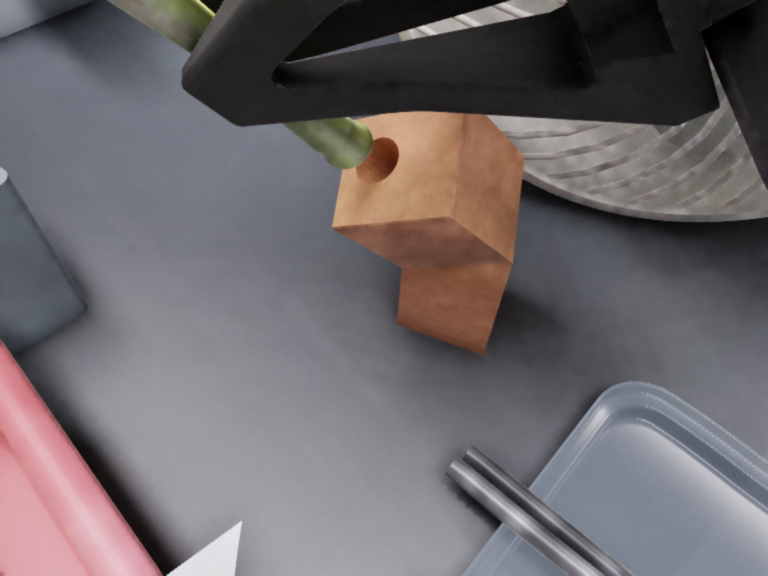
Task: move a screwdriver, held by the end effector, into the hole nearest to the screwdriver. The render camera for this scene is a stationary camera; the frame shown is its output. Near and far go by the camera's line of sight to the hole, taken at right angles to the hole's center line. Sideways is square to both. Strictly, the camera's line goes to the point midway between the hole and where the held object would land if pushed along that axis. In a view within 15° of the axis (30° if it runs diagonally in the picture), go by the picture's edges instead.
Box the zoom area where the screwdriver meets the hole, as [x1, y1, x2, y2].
[280, 100, 450, 270]
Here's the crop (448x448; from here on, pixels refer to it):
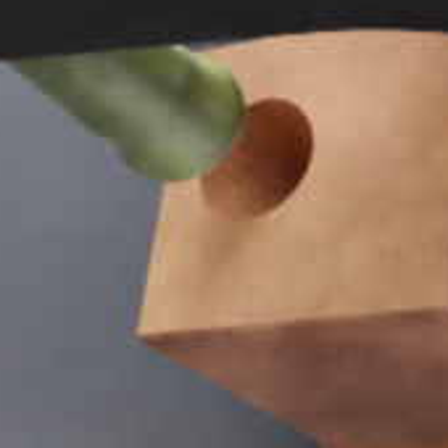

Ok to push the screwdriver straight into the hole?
Not yet. Move the screwdriver 0.9 mm toward the top of the picture and 4.2 mm to the far side. Then slide it straight in.

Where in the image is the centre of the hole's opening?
(255, 161)

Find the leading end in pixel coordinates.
(196, 130)

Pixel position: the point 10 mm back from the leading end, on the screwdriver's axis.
(121, 73)

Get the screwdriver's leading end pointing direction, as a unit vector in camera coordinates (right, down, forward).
[0.54, 0.28, 0.80]

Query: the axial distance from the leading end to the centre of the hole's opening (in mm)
11.5

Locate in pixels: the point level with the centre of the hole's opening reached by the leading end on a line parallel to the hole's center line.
(277, 189)

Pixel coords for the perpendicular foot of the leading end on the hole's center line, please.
(175, 101)

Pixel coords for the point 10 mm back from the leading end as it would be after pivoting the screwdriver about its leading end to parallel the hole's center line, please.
(118, 72)
